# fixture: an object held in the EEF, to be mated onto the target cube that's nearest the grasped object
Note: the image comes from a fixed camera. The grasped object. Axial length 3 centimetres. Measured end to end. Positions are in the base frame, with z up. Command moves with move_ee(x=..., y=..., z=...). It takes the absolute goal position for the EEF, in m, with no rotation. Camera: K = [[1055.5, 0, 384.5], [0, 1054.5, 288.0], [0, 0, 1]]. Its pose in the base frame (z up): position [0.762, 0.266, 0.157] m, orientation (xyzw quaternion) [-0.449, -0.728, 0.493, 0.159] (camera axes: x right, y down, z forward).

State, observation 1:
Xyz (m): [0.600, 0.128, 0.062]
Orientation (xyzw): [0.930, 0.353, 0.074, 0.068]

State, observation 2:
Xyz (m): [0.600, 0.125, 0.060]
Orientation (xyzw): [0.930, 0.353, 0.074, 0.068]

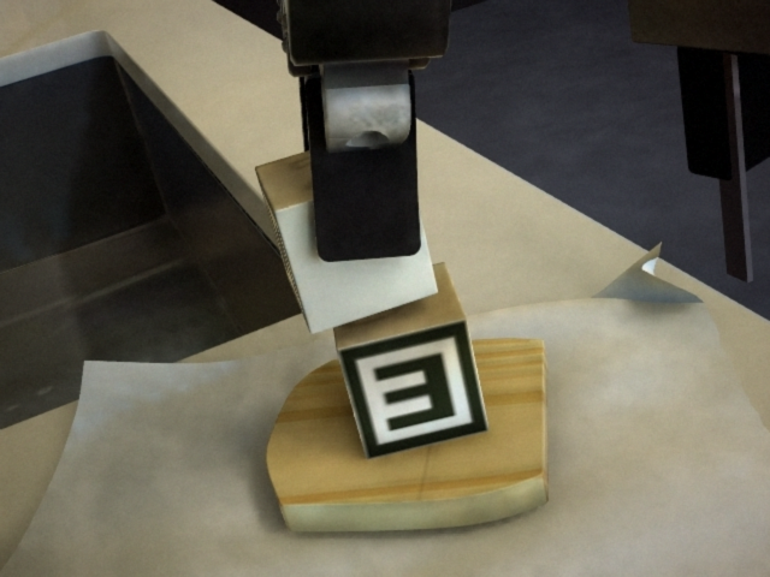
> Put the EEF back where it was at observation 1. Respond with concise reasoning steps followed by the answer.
Now at [0.600, 0.125, 0.060]
Move by [0.000, 0.003, 0.002]
x: 0.600 + 0.000 = 0.600
y: 0.125 + 0.003 = 0.128
z: 0.060 + 0.002 = 0.062
=> move_ee(x=0.600, y=0.128, z=0.062)
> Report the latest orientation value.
[0.930, 0.353, 0.074, 0.068]
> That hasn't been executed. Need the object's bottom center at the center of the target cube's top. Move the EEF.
move_ee(x=0.599, y=0.132, z=0.056)
